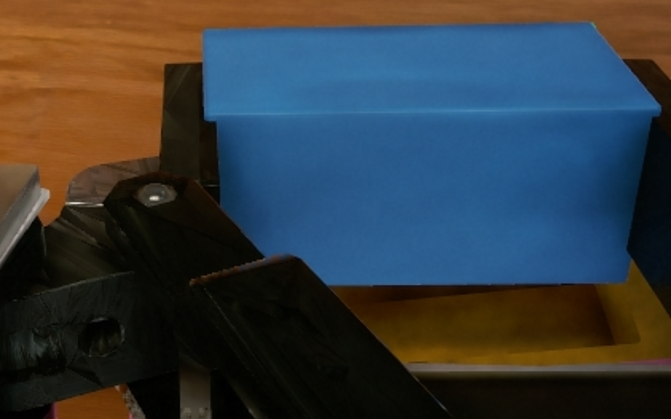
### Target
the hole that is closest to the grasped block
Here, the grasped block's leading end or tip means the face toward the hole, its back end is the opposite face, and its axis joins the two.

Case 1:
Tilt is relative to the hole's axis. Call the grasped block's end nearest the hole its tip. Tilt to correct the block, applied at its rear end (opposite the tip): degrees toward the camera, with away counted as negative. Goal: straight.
5°
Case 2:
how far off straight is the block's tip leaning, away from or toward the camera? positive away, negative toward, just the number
-5°
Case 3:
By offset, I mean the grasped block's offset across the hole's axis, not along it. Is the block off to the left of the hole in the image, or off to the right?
It's off to the left.
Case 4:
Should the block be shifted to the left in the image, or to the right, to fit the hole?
It should be shifted to the right.
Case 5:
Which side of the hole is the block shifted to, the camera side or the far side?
The camera side, 9.7 mm.
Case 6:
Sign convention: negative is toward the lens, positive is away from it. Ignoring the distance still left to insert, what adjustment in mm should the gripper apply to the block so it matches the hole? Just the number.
9.7
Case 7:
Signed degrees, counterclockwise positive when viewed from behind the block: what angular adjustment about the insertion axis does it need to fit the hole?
-5
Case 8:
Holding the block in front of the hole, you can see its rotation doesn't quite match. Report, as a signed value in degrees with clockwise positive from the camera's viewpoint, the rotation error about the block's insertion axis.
-5 degrees
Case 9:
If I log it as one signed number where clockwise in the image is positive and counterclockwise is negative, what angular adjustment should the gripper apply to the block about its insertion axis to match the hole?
5°
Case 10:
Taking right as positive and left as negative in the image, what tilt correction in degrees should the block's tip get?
10°
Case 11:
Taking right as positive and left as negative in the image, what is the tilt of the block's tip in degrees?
-10°
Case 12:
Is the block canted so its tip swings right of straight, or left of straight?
Left
